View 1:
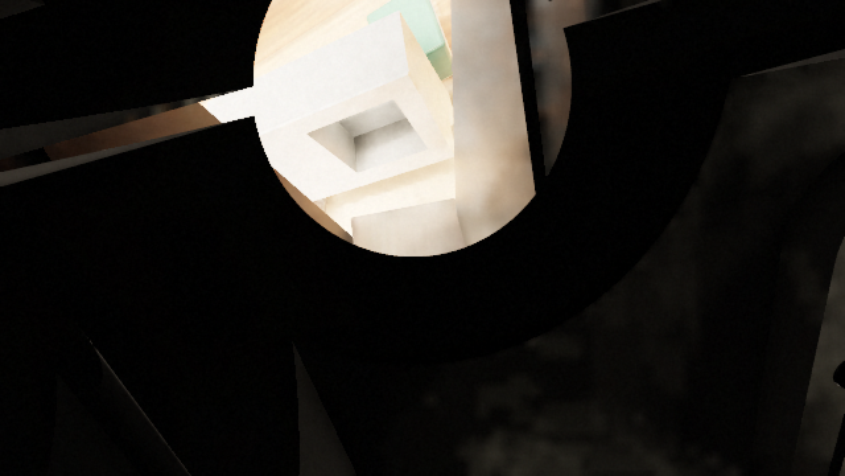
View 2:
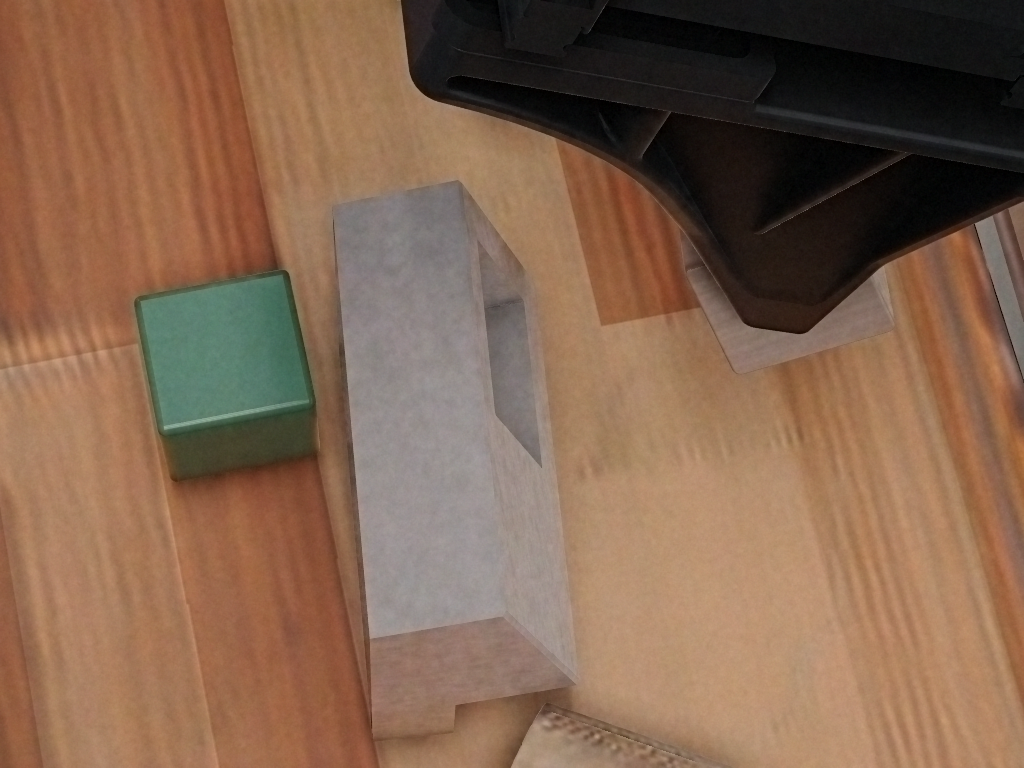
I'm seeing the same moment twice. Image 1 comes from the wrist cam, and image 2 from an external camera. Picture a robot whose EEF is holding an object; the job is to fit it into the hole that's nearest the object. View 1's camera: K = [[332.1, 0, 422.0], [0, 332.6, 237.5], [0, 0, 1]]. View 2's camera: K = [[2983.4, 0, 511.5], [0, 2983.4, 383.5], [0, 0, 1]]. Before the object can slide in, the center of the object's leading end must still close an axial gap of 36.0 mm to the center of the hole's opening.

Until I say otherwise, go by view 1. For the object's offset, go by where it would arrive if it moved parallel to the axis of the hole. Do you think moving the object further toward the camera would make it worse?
Yes
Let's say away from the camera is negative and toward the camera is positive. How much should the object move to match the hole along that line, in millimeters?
-5.9 mm
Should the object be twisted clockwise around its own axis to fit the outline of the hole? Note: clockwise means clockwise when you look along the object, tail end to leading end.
No
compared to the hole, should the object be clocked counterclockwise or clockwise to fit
counterclockwise
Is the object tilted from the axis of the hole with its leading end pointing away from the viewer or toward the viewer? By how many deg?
5° away
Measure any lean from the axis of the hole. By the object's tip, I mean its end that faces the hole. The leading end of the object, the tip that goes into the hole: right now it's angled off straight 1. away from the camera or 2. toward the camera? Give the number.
1
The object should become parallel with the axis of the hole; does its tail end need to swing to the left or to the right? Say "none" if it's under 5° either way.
none
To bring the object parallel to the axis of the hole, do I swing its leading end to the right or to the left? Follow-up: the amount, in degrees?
3° right
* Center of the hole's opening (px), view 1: [372, 142]
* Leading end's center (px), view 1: [406, 226]
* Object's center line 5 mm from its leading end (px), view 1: [408, 241]
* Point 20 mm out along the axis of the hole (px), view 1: [377, 191]
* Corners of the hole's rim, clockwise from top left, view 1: [305, 133], [393, 99], [428, 149], [357, 172]
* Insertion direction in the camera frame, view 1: [-0.14, -0.95, 0.29]
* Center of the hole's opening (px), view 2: [510, 355]
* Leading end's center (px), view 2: [700, 262]
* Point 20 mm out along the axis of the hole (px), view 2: [620, 334]
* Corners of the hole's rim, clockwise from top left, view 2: [476, 238], [523, 300], [542, 468], [495, 414]
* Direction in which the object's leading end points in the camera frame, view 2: [-0.93, 0.28, 0.23]
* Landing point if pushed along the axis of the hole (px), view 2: [501, 301]
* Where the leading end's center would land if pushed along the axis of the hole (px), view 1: [393, 130]
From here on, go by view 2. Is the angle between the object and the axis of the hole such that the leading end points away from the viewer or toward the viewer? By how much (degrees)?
1° away
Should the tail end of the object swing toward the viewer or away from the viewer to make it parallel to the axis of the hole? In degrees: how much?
1° away
